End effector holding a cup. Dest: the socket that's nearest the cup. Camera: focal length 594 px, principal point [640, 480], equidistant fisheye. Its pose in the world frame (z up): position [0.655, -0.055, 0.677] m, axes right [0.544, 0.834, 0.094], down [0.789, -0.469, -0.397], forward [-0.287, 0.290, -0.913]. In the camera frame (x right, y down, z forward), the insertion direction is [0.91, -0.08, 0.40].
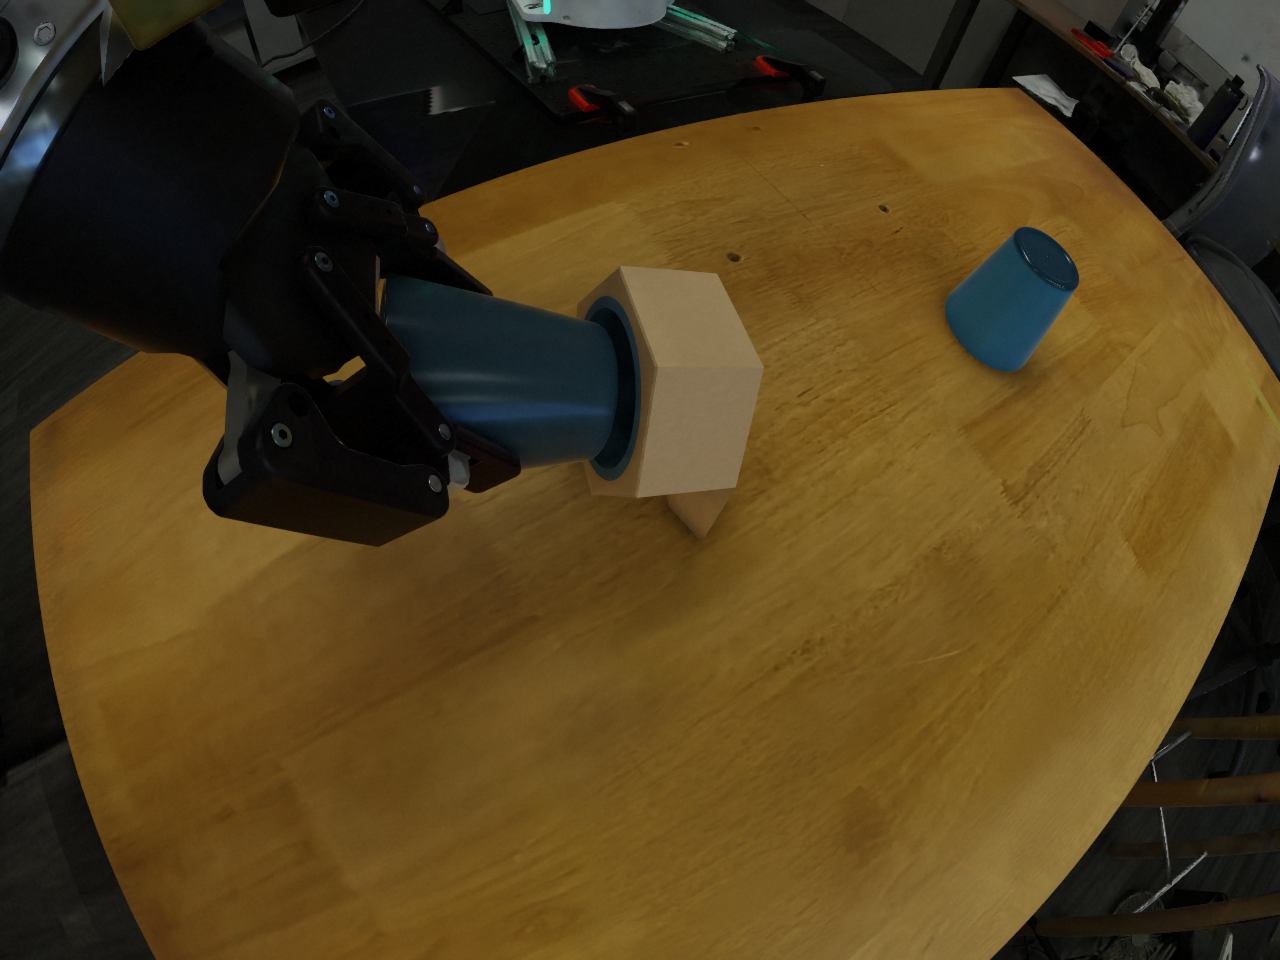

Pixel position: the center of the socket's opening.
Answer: [603, 388]

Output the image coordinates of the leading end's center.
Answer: [590, 391]

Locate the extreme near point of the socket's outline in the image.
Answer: [635, 387]

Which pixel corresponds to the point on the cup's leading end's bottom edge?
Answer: [587, 460]

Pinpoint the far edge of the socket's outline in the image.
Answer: [577, 389]

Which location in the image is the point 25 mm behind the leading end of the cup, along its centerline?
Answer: [530, 388]

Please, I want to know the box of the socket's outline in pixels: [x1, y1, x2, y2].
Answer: [577, 307, 635, 469]

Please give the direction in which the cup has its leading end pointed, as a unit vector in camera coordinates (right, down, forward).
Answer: [0.89, 0.00, 0.46]

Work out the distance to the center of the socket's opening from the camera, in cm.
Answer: 23.8 cm

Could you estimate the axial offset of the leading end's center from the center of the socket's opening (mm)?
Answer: 5

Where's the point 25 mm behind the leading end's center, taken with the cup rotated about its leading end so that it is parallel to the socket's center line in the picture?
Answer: [529, 394]

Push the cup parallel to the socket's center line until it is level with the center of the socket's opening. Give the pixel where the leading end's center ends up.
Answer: [602, 391]

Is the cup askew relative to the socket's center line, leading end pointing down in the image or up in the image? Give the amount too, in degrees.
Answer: 5 degrees down

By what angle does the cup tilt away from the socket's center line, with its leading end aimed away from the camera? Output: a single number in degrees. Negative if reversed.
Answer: 3

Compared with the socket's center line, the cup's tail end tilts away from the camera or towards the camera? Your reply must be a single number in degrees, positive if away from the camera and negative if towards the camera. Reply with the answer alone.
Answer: -3

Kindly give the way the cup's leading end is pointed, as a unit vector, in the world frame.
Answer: [0.35, 0.87, -0.34]

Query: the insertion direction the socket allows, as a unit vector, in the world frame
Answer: [0.32, 0.92, -0.25]

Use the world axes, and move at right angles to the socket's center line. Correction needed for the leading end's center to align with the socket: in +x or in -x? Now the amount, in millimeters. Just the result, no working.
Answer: 0 mm
